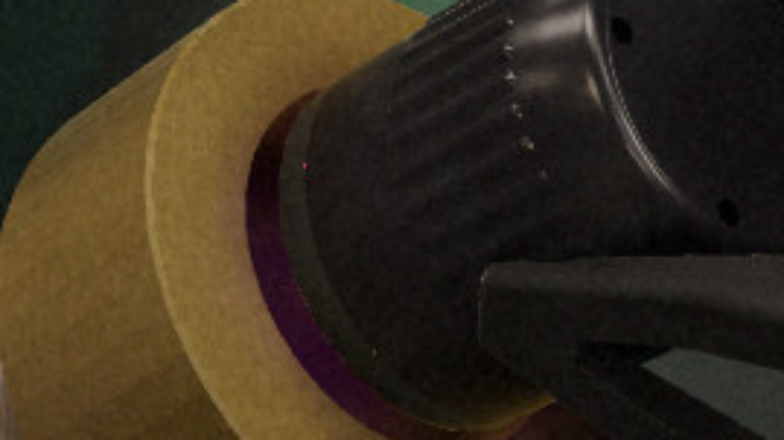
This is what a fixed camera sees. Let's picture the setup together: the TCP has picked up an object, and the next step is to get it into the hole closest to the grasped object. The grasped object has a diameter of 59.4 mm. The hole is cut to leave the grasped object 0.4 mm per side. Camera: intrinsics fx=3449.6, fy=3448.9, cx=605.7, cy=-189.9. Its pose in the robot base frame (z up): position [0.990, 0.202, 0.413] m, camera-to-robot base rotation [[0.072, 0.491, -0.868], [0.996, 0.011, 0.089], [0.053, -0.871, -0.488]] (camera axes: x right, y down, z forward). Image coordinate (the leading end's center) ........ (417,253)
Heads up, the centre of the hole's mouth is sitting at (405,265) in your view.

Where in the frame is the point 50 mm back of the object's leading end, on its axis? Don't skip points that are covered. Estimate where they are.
(652,126)
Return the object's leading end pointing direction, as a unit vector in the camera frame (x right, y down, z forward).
[-0.71, 0.44, 0.56]
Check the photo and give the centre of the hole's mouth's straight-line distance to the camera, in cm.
52.7 cm
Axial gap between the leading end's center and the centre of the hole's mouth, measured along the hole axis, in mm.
2.2 mm
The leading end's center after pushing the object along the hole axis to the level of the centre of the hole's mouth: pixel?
(408,259)
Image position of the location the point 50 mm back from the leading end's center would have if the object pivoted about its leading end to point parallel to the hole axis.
(638,116)
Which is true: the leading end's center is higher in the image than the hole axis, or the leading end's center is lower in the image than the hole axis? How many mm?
Higher, 0.6 mm
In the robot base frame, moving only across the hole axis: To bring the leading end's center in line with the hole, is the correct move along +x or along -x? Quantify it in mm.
+x, 1.3 mm
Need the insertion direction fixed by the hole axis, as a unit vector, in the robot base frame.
[-0.33, -0.60, -0.73]
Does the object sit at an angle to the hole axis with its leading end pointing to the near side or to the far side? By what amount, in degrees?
Near side, 2°
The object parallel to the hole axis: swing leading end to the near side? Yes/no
No
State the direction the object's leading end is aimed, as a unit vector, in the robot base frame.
[-0.32, -0.65, -0.69]
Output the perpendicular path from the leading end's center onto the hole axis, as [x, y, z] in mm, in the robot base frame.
[1.3, -0.4, -0.2]
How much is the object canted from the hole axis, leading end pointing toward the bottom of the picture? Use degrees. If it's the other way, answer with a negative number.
-3
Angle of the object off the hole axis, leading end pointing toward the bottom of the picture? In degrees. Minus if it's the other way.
-3
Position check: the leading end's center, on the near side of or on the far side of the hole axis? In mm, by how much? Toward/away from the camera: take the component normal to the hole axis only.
Far side, 1.2 mm
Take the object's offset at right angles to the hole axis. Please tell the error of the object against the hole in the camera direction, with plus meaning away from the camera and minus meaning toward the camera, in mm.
+1.2 mm
